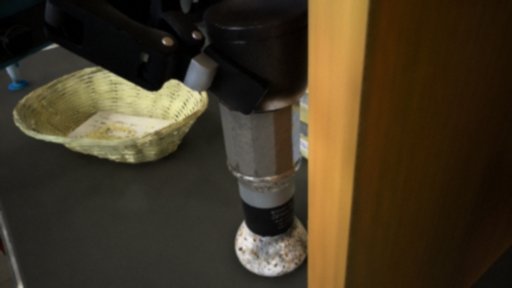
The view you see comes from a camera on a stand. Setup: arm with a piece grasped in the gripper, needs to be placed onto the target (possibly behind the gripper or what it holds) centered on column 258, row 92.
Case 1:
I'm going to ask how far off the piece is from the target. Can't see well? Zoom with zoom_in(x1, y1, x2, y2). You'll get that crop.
zoom_in(170, 0, 330, 160)
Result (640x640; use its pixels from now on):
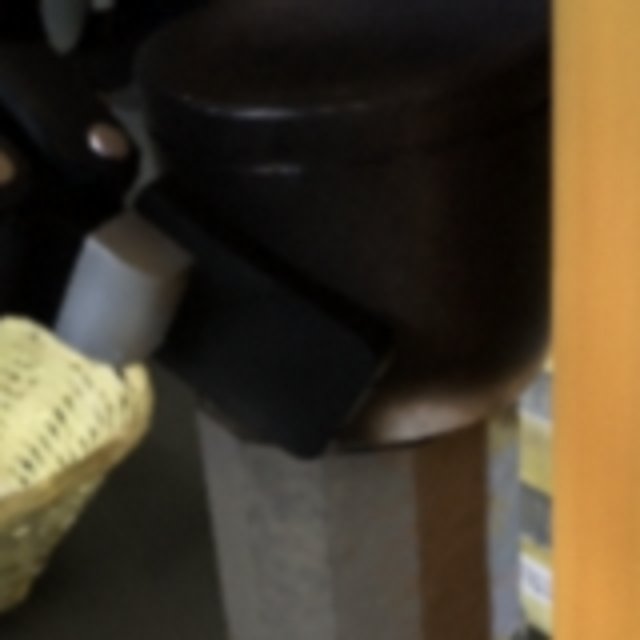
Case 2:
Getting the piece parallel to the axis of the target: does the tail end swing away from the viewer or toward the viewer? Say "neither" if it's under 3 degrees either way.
neither
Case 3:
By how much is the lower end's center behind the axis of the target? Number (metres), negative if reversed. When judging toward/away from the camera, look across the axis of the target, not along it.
-0.0010
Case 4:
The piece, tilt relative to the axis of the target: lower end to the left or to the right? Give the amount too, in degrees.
Right, 1 degree
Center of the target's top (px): (353, 370)
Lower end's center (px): (381, 360)
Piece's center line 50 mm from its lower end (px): (350, 28)
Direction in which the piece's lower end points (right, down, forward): [0.10, 0.81, 0.58]
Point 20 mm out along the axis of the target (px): (344, 248)
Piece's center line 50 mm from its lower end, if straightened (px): (359, 25)
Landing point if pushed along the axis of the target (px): (381, 371)
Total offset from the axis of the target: 0.0044 m
